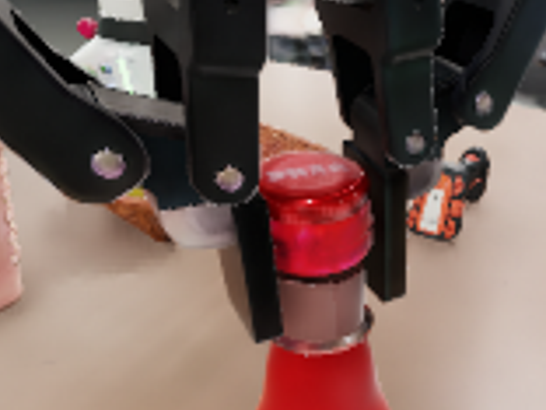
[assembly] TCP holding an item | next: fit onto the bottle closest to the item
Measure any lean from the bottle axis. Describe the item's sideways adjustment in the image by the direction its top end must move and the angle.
Right, 3°
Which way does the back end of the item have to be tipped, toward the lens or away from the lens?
Away from the lens
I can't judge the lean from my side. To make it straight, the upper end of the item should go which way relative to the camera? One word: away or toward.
away
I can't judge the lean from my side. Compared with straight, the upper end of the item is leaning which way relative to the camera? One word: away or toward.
toward
